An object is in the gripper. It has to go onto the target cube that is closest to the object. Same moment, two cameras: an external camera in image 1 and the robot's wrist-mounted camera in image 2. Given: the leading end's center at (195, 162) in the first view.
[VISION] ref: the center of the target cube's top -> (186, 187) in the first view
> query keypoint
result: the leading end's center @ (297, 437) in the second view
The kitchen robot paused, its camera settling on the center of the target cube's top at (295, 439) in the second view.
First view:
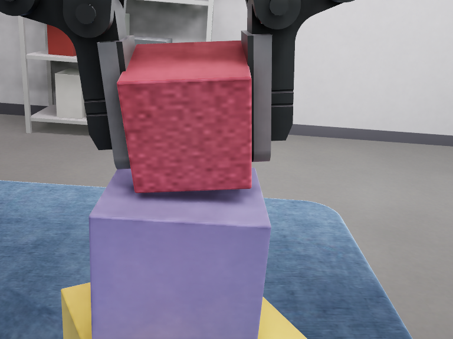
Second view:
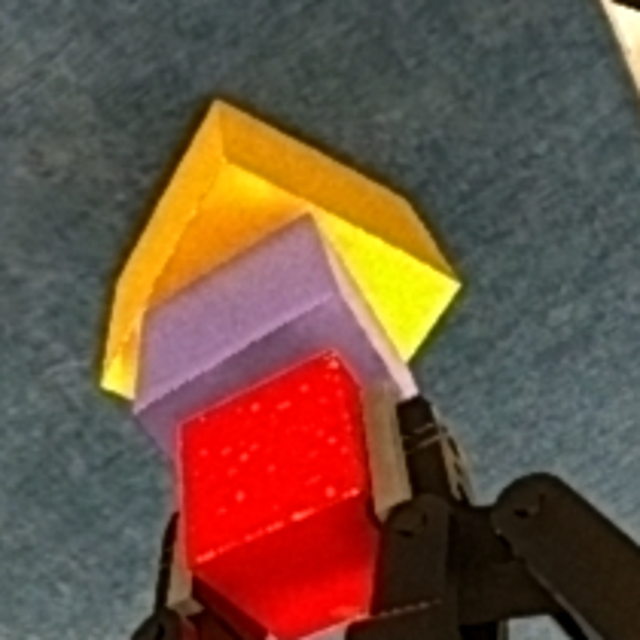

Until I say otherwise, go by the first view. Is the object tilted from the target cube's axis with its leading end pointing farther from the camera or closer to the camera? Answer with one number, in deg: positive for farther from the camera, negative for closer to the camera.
12
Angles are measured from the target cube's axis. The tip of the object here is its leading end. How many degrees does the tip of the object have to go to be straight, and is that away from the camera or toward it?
12°, toward the camera
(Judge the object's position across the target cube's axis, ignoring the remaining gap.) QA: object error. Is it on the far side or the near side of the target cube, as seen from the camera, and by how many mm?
Far side, 5 mm
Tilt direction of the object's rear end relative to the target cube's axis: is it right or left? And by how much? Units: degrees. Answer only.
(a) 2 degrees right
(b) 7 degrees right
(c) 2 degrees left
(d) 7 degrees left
d
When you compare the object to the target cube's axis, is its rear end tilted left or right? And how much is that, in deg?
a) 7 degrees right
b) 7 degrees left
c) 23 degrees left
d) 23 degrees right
b
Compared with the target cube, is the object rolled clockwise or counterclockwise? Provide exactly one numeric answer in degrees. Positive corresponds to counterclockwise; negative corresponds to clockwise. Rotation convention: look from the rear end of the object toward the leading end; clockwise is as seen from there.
0
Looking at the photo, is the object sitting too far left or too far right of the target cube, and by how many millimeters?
Too far right, 3 mm
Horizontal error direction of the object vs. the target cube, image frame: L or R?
R
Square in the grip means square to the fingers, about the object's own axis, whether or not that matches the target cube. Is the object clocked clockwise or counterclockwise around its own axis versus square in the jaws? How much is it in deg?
clockwise, 2 degrees
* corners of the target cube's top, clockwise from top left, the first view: (122, 158), (256, 167), (272, 226), (87, 216)
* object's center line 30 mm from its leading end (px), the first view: (188, 74)
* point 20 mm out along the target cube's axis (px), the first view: (189, 127)
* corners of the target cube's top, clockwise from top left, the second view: (129, 414), (339, 289), (449, 465), (258, 565)
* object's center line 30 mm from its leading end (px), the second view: (315, 556)
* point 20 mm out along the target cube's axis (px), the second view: (305, 495)
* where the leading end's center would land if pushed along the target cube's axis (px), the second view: (293, 418)
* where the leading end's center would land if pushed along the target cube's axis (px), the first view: (194, 182)
